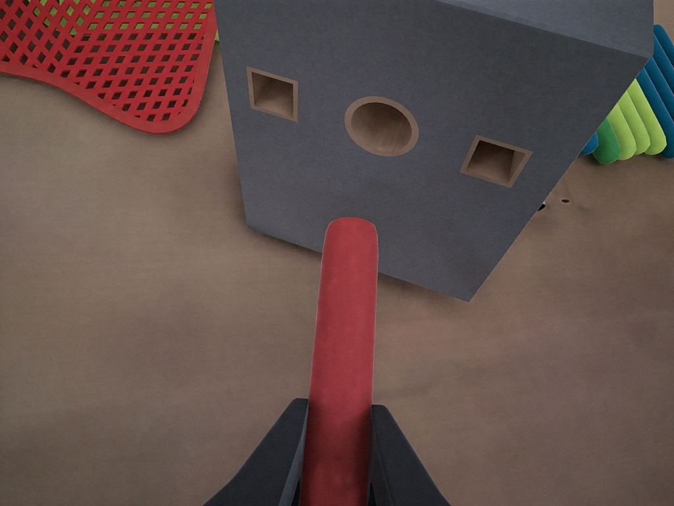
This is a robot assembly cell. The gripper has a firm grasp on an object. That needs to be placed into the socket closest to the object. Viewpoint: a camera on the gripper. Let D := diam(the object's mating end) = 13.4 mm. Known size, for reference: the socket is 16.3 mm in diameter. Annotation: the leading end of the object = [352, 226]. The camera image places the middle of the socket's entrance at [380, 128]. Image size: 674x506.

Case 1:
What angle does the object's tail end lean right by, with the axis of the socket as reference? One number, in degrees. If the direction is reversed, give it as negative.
16
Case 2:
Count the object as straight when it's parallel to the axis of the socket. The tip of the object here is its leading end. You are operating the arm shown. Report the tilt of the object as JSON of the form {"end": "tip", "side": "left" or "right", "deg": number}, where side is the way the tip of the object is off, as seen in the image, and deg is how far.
{"end": "tip", "side": "left", "deg": 16}
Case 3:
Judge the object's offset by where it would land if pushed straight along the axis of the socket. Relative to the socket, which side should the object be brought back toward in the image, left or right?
Left
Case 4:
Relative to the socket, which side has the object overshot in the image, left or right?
Right
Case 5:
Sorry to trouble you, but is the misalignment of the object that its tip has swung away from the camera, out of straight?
No
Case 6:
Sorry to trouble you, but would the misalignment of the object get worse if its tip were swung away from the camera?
No
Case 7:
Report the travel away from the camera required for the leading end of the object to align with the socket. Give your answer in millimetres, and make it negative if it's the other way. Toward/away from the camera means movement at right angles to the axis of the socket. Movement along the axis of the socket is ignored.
-5.6
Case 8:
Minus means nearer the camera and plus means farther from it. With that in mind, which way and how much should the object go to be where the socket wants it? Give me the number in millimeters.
-5.6 mm
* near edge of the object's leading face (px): [357, 216]
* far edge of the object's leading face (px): [347, 234]
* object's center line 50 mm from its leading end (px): [336, 449]
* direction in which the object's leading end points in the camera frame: [0.07, -0.94, 0.34]
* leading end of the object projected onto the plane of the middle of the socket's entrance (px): [383, 145]
